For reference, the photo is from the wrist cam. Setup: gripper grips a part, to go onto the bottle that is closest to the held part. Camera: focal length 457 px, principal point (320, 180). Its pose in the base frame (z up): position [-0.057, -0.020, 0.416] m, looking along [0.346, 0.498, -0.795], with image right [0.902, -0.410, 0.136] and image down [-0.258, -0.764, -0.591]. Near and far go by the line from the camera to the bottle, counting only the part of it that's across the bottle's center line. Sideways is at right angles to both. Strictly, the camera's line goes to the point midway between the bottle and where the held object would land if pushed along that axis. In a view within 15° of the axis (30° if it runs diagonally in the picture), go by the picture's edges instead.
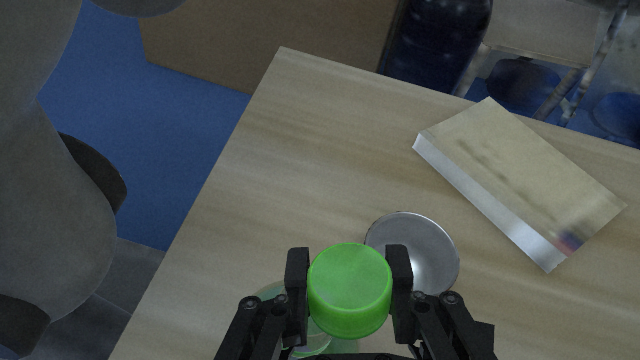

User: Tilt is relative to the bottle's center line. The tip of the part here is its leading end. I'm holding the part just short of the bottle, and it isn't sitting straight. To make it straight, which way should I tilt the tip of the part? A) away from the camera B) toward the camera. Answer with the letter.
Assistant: A

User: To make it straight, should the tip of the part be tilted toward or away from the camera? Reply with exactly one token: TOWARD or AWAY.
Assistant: AWAY

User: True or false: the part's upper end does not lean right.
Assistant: true

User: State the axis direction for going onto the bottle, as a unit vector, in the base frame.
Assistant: [0.00, 0.00, -1.00]

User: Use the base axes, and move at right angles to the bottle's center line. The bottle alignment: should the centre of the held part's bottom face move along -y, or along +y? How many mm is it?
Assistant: +y, 5.8 mm

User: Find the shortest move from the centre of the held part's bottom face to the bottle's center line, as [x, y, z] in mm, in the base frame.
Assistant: [-12.6, 5.8, 0.0]

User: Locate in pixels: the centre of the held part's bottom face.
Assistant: (349, 301)

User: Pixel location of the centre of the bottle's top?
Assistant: (309, 306)

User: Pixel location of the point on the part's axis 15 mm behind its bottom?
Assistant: (348, 278)

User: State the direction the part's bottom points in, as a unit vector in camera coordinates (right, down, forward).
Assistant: [0.06, 0.71, 0.70]

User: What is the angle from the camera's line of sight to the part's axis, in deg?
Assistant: 31°

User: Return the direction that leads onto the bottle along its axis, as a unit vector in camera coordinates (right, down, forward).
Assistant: [-0.14, 0.59, 0.80]

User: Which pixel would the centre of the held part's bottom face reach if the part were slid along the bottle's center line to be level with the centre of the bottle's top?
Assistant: (345, 308)
